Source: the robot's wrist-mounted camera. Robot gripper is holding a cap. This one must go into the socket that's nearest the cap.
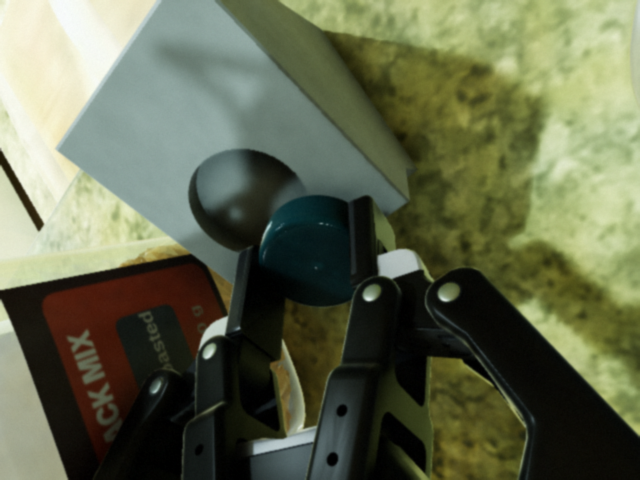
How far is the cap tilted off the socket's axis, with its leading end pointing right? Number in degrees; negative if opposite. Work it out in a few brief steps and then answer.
Leading end at (320, 242)
10 mm back along its center line: (317, 259)
If it were straight, that would be at (317, 258)
The difference has a component of 0.5 px right
At about 2.87 px/mm, that's 0.5 / 2.87 = 0.2 mm
Its tail end leans asin(0.2 / 10) = 1° that way, so its leading end points left
Answer: -1
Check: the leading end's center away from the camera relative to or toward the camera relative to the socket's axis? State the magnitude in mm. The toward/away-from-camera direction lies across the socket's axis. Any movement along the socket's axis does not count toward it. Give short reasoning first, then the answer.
Leading end at (320, 242), socket at (249, 206)
Gap along the axis ≈ 3.0 mm
Pushed straight in, it lands at (321, 237)
Its miss has a component of 8.8 px away from the camera
Scale that way ≈ 2.25 px/mm
Offset = 8.8 / 2.25 = 3.9 mm
Answer: Away, 3.9 mm
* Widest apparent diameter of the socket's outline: 126 px
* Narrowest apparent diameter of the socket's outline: 102 px
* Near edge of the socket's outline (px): (261, 151)
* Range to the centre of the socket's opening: 16.0 cm
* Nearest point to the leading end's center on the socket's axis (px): (247, 210)
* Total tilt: 2 deg
